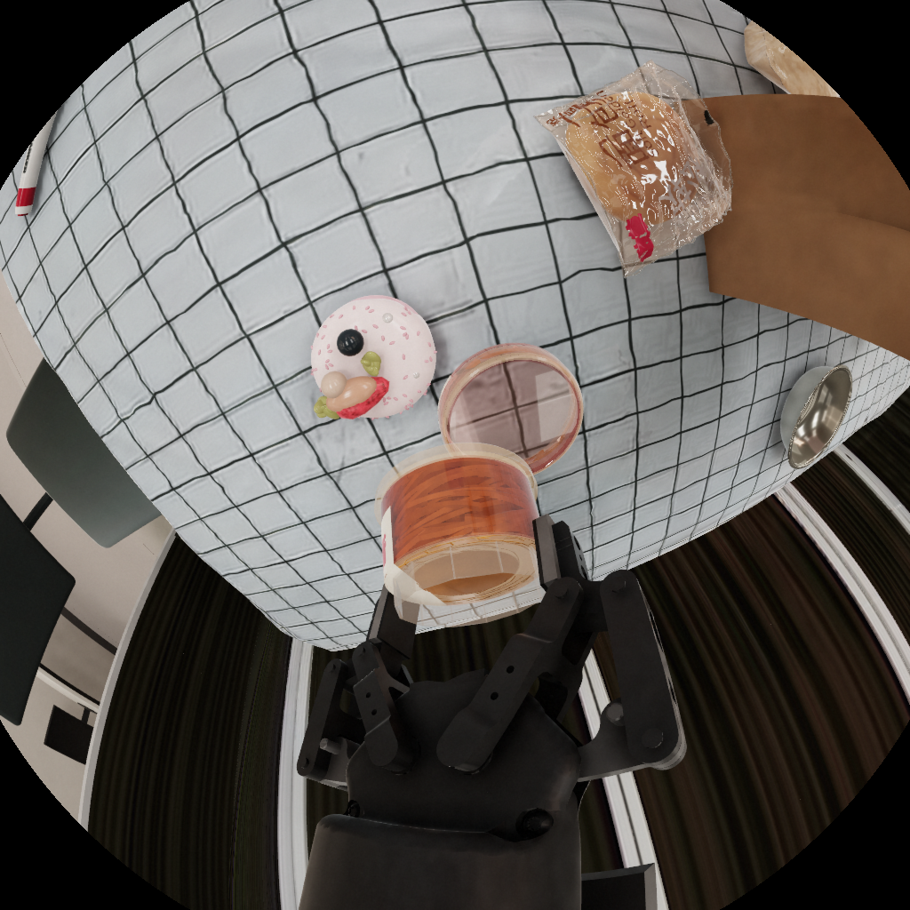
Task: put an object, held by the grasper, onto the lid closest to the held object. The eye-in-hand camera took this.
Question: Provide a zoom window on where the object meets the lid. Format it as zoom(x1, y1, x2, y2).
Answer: zoom(230, 220, 670, 660)
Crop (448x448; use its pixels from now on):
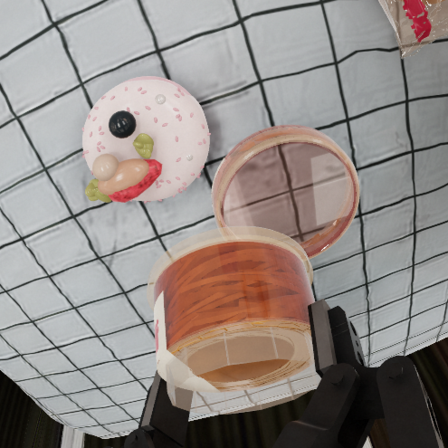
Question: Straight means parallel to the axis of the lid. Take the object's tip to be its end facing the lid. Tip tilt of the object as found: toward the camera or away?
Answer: As found, the tip is tilted 11.4° toward the camera.
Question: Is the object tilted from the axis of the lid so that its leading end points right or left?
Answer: Right
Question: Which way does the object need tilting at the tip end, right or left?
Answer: Left
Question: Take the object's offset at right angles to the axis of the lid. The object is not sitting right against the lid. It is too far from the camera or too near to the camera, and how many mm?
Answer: Too far from the camera, by 25.1 mm.
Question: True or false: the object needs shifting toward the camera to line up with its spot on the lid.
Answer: True
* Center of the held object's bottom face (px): [229, 282]
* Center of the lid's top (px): [291, 207]
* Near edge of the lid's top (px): [274, 139]
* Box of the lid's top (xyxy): [216, 137, 359, 266]
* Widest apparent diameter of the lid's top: 150 px
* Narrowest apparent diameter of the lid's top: 124 px
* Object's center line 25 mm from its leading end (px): [236, 324]
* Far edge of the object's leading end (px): [247, 319]
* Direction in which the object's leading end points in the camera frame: [-0.13, -0.73, 0.67]
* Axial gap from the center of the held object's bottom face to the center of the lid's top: 10.7 mm
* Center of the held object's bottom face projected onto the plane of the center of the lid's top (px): [227, 268]
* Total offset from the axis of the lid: 47.7 mm
